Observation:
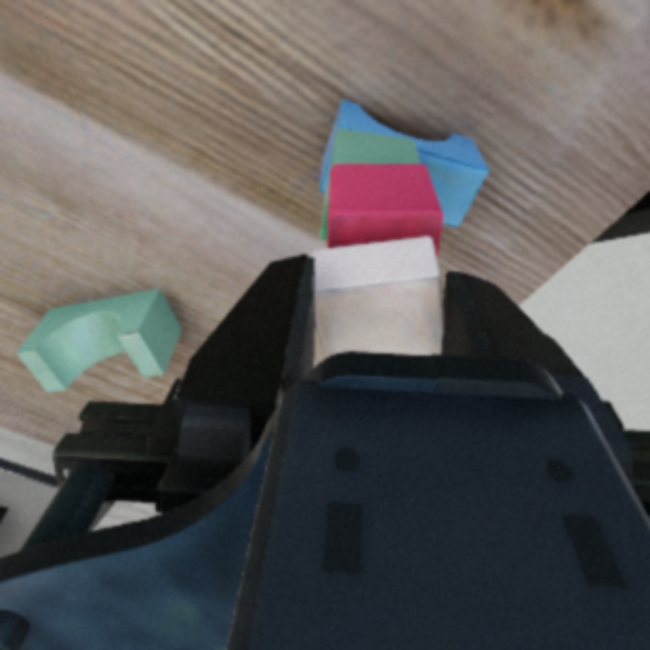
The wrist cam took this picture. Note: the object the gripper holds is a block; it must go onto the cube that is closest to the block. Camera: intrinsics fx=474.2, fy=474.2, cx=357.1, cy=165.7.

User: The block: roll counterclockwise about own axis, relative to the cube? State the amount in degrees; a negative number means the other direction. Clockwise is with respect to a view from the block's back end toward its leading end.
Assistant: 10.3

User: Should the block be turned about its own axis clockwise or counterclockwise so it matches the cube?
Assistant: Clockwise

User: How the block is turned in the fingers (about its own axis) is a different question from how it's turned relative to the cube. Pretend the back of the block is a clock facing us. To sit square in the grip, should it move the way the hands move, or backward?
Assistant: It should move the way the hands move, 11.5°.

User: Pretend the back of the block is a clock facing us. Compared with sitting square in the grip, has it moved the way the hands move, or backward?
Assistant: It has moved backward, 11.5°.

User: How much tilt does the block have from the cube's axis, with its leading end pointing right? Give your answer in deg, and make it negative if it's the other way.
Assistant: 0.9

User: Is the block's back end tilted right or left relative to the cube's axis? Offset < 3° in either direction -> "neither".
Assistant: neither

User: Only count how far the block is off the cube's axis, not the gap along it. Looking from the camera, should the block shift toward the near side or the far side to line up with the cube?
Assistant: Near side

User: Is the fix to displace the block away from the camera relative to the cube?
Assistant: No

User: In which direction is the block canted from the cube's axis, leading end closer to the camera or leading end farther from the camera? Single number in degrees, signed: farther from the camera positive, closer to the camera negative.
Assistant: -1.7

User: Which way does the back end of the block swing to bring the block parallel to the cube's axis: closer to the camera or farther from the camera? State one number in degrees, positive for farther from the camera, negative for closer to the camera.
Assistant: -1.7

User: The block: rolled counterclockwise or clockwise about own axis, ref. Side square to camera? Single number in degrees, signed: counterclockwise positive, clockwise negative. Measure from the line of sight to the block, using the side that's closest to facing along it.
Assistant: 5.6
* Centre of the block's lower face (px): (378, 285)
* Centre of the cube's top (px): (382, 262)
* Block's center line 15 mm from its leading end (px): (380, 330)
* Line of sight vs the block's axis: 43.4°
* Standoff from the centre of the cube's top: 4 mm
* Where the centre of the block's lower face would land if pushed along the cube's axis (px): (377, 275)
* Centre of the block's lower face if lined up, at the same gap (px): (383, 271)
